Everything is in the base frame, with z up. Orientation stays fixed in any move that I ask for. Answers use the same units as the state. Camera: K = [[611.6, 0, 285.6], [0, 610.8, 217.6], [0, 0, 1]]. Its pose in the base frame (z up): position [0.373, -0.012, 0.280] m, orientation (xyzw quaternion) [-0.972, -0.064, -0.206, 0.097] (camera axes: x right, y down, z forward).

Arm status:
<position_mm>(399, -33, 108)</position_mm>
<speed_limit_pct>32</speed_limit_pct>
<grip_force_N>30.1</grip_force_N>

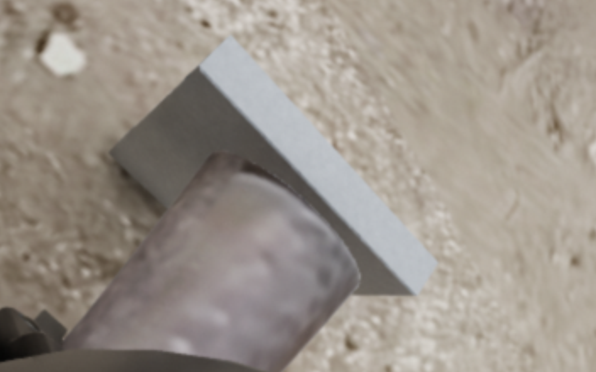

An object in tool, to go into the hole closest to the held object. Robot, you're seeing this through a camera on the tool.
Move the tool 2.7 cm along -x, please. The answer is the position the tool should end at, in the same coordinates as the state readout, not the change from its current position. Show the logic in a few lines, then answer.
Now at (399, -33, 108)
Move by (-27, 0, 0)
x: 399 - 27 = 372
y: -33 + 0 = -33
z: 108 + 0 = 108
So: (372, -33, 108)
